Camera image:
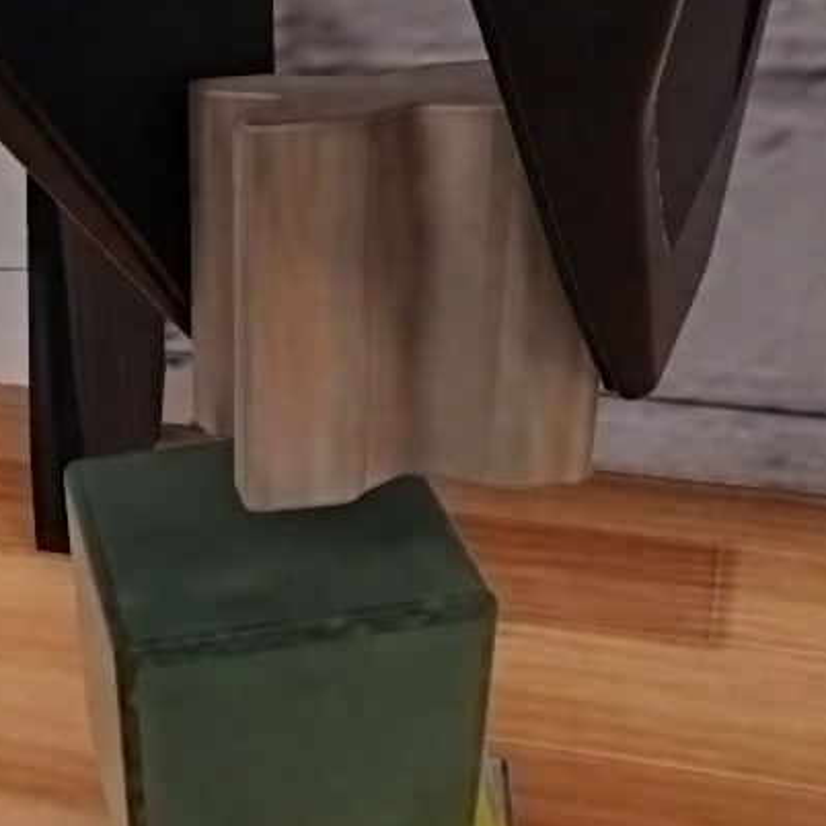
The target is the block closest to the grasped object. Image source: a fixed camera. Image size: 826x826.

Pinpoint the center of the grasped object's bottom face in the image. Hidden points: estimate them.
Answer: (379, 446)

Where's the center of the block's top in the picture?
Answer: (267, 521)

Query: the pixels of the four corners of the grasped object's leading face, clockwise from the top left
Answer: (187, 414), (489, 388), (602, 483), (247, 516)

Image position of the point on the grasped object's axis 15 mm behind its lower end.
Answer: (386, 240)

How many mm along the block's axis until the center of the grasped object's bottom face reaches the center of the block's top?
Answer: 8.1 mm

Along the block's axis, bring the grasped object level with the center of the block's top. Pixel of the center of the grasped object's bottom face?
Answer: (374, 538)

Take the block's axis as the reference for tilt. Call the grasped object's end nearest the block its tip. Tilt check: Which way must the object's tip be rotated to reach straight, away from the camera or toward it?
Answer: The tip must be rotated 13° away from the camera.

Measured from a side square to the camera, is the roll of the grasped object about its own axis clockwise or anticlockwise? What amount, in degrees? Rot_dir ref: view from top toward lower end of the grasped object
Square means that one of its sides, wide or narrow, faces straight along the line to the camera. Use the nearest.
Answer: 16° anticlockwise

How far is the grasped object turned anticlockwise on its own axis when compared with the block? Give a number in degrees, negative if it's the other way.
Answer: -1

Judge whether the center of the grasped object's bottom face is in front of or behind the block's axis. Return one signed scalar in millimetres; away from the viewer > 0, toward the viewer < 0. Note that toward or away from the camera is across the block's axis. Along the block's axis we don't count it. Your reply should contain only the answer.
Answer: -2.1

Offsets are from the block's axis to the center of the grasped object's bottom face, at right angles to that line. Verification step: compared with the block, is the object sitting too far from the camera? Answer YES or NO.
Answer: NO
